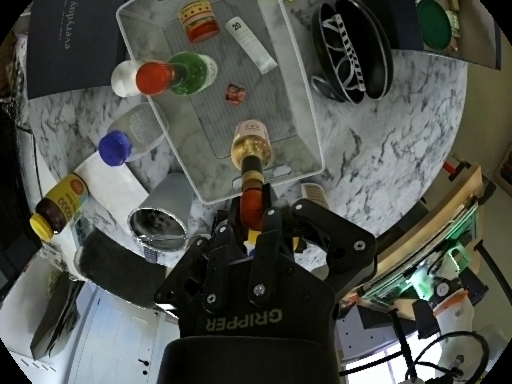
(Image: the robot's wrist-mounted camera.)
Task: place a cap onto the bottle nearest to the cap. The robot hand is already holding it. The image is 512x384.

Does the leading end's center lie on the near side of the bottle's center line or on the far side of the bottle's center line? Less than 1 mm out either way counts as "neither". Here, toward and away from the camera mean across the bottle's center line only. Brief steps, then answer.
Leading end at [254, 200], bottle at [253, 196]
Gap along the axis ≈ 2.0 mm
Pushed straight on, it lands at [254, 199]
Its miss has a component of 2.8 px to the far side
Scale that way ≈ 0.97 px/mm
Offset = 2.8 / 0.97 = 2.9 mm
So: far side
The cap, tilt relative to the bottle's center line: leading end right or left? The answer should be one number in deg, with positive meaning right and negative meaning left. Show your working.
Leading end at [254, 200]
20 mm back along its center line: [253, 217]
If it were straight, that would be at [255, 216]
The difference has a component of 1.2 px left
At about 1.33 px/mm, that's 1.2 / 1.33 = 0.9 mm
Its back end leans asin(0.9 / 20) = 3° that way, so its leading end points right
So: +3
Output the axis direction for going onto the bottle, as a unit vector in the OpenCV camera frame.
[-0.04, -0.56, 0.82]
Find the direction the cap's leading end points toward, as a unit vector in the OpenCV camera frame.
[0.01, -0.59, 0.81]
